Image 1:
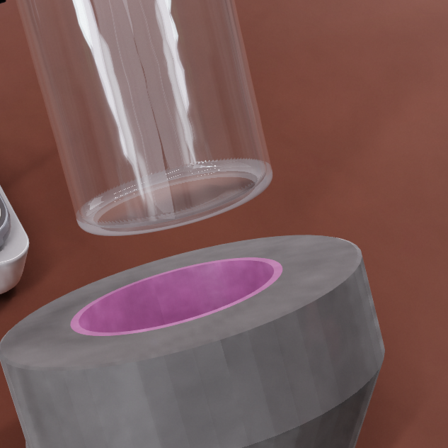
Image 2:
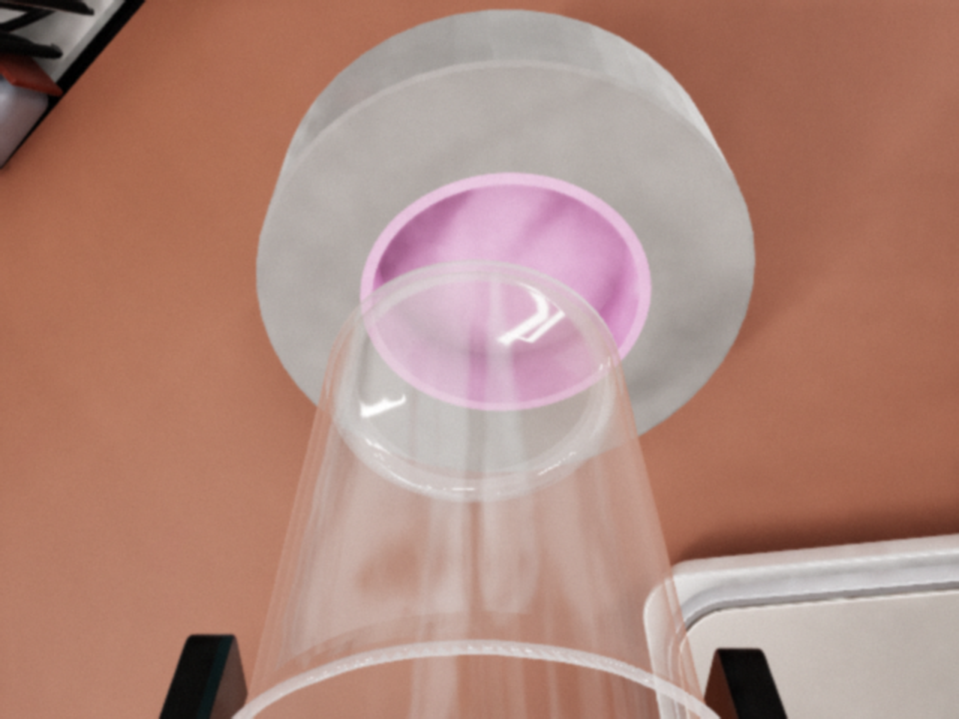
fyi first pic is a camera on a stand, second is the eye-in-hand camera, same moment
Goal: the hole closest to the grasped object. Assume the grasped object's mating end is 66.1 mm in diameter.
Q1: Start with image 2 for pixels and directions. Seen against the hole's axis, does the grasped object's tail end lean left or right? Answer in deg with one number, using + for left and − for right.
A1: 1

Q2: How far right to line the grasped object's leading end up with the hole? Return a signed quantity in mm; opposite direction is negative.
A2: 8

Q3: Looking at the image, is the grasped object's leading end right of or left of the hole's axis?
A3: left

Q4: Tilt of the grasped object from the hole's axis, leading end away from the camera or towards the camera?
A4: away

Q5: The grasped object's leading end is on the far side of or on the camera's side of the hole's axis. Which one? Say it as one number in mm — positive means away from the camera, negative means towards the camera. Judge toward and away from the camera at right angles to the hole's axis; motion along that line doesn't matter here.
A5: 0
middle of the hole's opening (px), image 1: (174, 294)
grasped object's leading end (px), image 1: (175, 203)
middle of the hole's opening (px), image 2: (505, 304)
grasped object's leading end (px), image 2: (474, 383)
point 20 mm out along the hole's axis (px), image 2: (509, 354)
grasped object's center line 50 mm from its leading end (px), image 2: (474, 548)
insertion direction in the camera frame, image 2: [-0.02, -0.63, 0.77]
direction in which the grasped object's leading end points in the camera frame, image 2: [0.00, -0.57, 0.82]
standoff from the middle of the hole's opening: 30 mm
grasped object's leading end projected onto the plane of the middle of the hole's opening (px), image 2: (472, 306)
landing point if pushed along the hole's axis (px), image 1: (198, 286)

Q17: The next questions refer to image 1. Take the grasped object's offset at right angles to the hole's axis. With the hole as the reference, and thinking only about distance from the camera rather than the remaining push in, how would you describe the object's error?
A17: Further from the camera than the target

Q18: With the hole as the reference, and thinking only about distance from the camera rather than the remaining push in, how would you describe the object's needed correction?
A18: Closer to the camera
